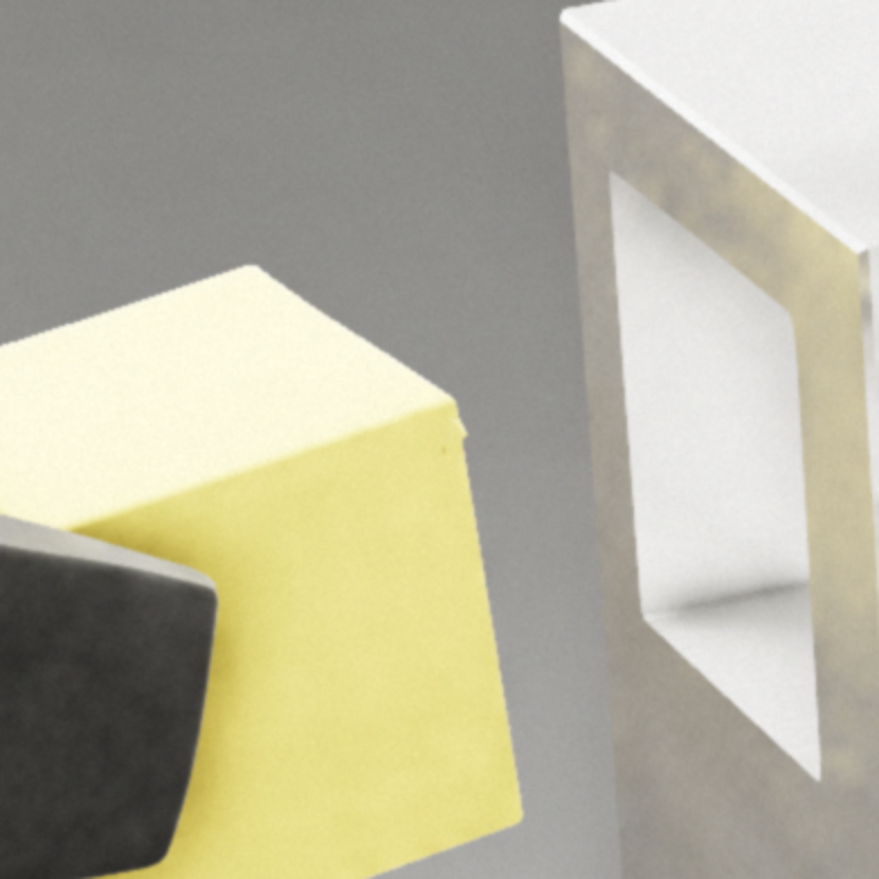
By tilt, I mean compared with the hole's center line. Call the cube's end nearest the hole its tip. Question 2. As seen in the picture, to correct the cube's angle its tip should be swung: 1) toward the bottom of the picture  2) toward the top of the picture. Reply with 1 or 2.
1

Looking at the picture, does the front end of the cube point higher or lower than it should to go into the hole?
higher

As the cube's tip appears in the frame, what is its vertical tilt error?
Tip tilted up

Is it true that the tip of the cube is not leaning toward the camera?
Yes

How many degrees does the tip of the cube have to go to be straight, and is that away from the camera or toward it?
4°, toward the camera
